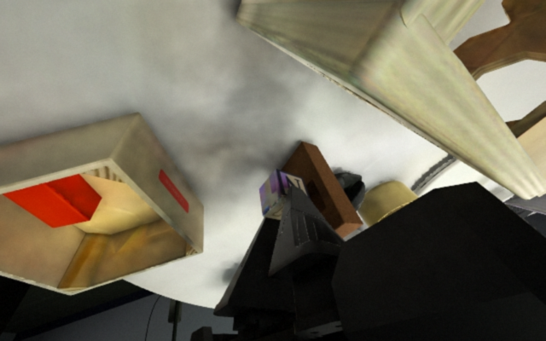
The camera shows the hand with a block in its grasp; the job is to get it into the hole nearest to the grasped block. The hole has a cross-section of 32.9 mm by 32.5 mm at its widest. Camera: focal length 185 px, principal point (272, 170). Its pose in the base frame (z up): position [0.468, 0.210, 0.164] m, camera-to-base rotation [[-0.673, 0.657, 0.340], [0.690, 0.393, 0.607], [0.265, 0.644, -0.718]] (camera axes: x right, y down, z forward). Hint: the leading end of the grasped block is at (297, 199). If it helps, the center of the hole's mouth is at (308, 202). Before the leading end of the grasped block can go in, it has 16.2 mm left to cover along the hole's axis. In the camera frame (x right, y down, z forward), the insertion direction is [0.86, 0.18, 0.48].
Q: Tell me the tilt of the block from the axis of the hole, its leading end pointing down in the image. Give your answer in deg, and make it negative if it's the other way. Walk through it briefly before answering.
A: Leading end at (297, 199)
30 mm back along its center line: (269, 192)
If it were straight, that would be at (268, 195)
The difference has a component of 3.8 px up in the image
At about 1.24 px/mm, that's 3.8 / 1.24 = 3.1 mm
Its tail end leans asin(3.1 / 30) = 6° that way, so its leading end points down in the image
So: 6
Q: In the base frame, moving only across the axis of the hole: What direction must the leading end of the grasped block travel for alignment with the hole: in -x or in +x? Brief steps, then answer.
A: Move down in the image ≈ 1.2 mm, along [0.68, 0.21, 0.70]
Move away from the camera ≈ 4.0 mm, along [0.67, 0.21, -0.71]
x: 1.2 × 0.68 + 4.0 × 0.67 = 3.5 mm
So: +x
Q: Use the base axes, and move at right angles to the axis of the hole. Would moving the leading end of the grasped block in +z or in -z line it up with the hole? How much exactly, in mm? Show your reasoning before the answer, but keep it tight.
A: Move down in the image ≈ 1.2 mm, along [0.68, 0.21, 0.70]
Move away from the camera ≈ 4.0 mm, along [0.67, 0.21, -0.71]
z: 1.2 × 0.7 + 4.0 × -0.71 = -2.0 mm
So: 2.0 mm -z
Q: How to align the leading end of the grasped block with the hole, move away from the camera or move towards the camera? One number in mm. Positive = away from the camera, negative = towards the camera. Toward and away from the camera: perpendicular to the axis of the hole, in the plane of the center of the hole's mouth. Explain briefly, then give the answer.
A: Leading end at (297, 199), hole at (308, 202)
Gap along the axis ≈ 16.2 mm
Pushed straight in, it lands at (311, 201)
Its miss has a component of 2.9 px towards the camera
Scale that way ≈ 0.72 px/mm
Offset = 2.9 / 0.72 = 4.0 mm
So: 4.0
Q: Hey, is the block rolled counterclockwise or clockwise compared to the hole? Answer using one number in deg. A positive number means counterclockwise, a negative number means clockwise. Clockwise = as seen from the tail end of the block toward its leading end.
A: 0
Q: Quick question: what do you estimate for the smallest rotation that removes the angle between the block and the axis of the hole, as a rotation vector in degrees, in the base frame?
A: [-4, -1, 5]
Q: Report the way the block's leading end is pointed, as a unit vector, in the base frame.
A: [-0.22, 0.97, 0.07]
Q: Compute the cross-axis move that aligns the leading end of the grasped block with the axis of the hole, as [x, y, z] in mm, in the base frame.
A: [3.5, 1.1, -2.0]
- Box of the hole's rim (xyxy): [294, 178, 326, 226]
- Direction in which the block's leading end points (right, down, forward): [0.84, 0.28, 0.47]
